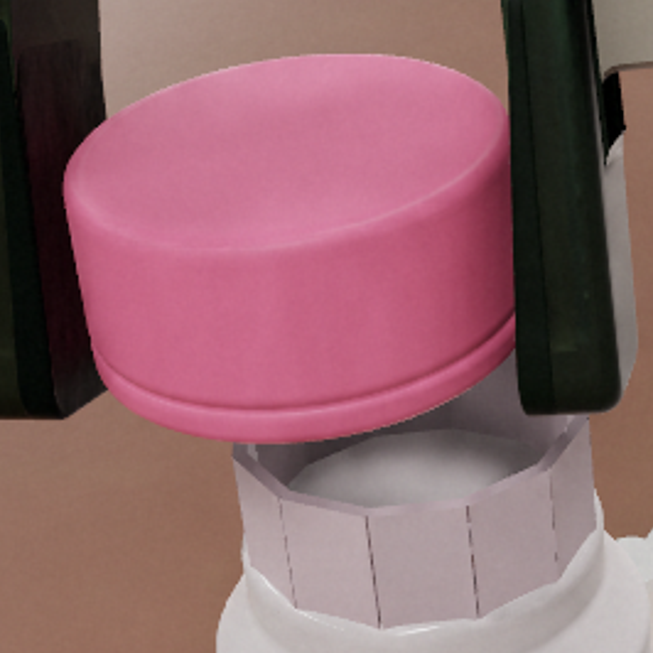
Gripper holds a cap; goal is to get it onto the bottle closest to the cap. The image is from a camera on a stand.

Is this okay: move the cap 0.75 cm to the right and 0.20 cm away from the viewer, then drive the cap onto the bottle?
Yes. It's already straight, so go ahead.
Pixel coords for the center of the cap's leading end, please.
(315, 328)
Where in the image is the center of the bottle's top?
(409, 411)
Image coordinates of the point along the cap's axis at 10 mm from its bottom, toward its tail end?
(300, 230)
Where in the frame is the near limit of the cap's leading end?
(326, 446)
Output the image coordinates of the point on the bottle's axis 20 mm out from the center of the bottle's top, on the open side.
(386, 221)
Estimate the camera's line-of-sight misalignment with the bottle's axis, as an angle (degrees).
58
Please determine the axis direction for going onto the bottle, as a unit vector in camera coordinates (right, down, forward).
[0.09, 0.88, 0.47]
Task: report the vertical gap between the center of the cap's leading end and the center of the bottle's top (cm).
1.12
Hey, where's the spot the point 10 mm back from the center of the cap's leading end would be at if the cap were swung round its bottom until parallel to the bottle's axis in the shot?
(302, 230)
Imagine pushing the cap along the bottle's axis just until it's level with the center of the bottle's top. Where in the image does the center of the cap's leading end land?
(330, 433)
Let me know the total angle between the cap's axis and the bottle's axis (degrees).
1
